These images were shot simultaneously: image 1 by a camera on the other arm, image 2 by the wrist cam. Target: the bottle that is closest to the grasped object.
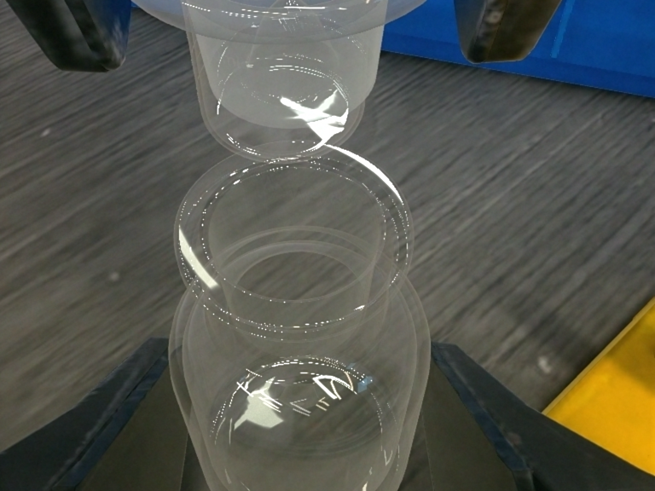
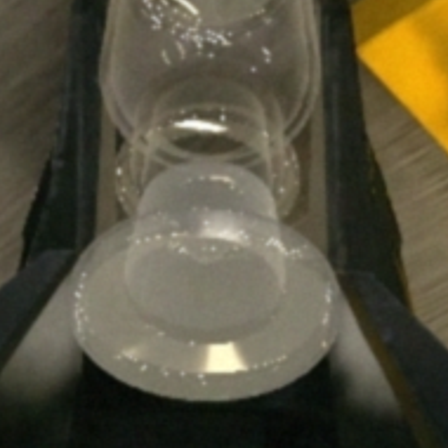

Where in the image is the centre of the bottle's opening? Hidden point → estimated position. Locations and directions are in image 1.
[293, 225]
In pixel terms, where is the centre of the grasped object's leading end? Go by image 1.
[292, 69]
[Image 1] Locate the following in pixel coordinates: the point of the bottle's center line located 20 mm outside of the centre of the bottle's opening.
[288, 119]
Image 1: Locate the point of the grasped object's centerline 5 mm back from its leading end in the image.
[290, 36]
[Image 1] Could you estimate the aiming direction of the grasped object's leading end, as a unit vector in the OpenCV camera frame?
[0.01, 0.60, 0.80]
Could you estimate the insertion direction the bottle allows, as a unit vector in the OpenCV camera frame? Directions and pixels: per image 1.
[0.00, 0.59, 0.81]
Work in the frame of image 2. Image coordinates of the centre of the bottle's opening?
[206, 187]
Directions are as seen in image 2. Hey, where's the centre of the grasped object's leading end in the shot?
[207, 211]
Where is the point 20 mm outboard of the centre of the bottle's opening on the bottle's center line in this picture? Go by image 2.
[204, 270]
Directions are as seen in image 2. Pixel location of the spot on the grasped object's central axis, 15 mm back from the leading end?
[204, 281]
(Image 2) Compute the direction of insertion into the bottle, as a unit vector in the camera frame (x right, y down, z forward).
[0.02, -0.65, 0.76]
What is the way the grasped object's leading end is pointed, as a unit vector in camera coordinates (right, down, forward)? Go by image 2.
[0.04, -0.64, 0.77]
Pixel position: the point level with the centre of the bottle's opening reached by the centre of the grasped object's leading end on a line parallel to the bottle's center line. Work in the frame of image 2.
[209, 139]
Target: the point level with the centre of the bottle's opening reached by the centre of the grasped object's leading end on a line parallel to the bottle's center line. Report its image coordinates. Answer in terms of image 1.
[296, 163]
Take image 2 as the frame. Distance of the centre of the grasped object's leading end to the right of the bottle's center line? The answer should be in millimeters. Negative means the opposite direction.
0.3
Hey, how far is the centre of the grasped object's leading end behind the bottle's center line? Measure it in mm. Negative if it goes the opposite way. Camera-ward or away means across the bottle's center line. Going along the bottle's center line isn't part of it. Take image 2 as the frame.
-11.3
